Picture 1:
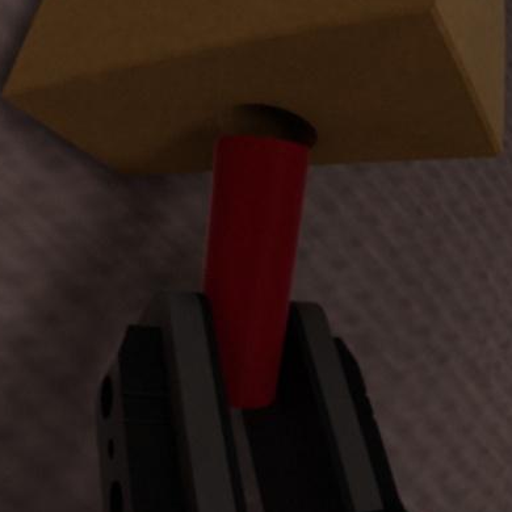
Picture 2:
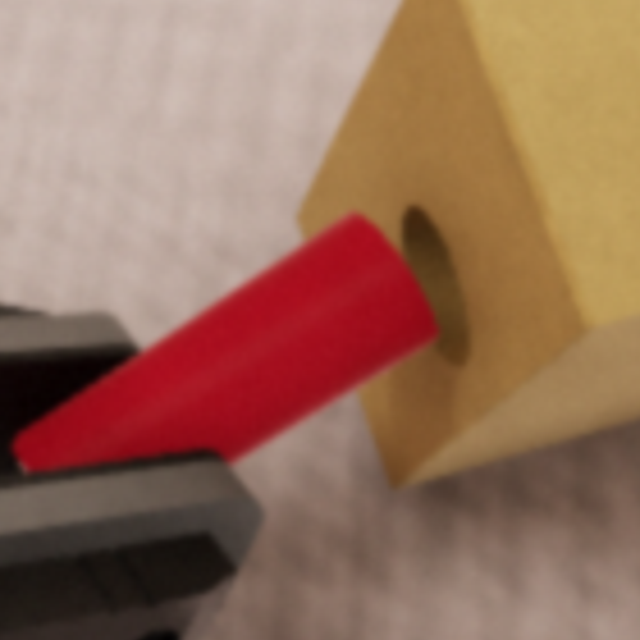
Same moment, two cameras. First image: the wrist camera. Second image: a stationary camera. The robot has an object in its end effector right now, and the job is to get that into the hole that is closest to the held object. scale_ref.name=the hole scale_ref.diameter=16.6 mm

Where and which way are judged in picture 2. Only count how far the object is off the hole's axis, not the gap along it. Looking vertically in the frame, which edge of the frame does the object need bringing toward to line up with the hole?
The bottom edge
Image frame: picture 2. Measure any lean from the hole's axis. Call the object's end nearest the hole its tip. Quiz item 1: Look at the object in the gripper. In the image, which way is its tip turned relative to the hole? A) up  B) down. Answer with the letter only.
A
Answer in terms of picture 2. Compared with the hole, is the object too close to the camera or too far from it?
Too close
